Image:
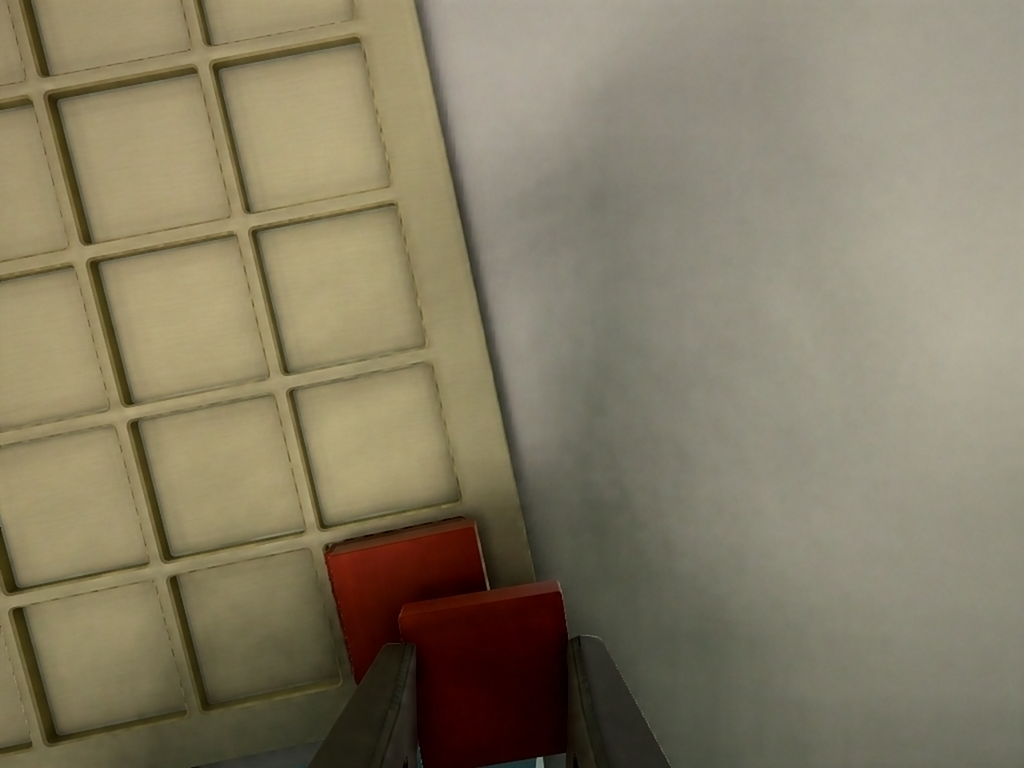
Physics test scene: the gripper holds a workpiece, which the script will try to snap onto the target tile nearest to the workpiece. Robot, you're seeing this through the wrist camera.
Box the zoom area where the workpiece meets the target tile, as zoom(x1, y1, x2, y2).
zoom(230, 258, 740, 768)
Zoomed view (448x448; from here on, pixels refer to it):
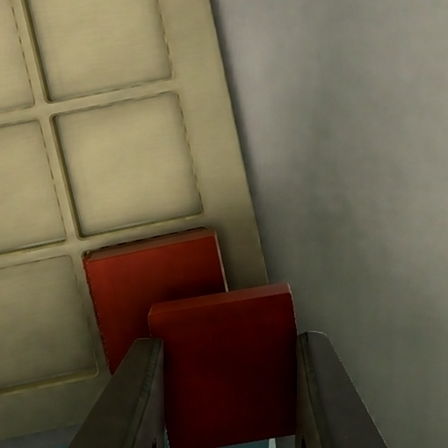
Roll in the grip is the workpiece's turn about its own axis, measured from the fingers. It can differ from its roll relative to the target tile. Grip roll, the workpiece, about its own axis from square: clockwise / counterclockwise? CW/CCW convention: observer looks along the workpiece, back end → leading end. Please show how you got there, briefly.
Across its leading end, its midline runs from (162,370) to (298,348)
Square in the fingers, that would run from (161,359) to (299,358)
So it's rolled about 9° counterclockwise
=> counterclockwise
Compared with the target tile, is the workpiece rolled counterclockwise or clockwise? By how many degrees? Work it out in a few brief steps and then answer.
Across its leading end, its midline runs from (162,370) to (298,348)
Matched to the target tile, that would run from (163,373) to (298,345)
So it's rolled about 3° clockwise
=> 3° clockwise
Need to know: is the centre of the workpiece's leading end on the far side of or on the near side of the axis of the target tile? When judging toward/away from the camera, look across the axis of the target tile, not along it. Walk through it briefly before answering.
Leading end at (230,359), target tile at (163,311)
Gap along the axis ≈ 6.5 mm
Pushed straight on, it lands at (230,341)
Its miss has a component of 22.7 px to the far side
Scale that way ≈ 5.04 px/mm
Offset = 22.7 / 5.04 = 4.5 mm
=> far side
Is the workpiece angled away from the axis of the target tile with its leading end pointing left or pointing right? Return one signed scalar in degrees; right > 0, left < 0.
+1
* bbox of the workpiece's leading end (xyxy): [151, 281, 308, 436]
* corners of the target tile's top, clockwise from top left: (84,261), (214,234), (241,360), (113,387)
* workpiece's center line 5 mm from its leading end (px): (230,373)
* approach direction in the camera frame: [-0.03, -0.06, 1.00]
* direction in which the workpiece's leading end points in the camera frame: [-0.02, -0.04, 1.00]
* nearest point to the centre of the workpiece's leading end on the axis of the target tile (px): (159,326)
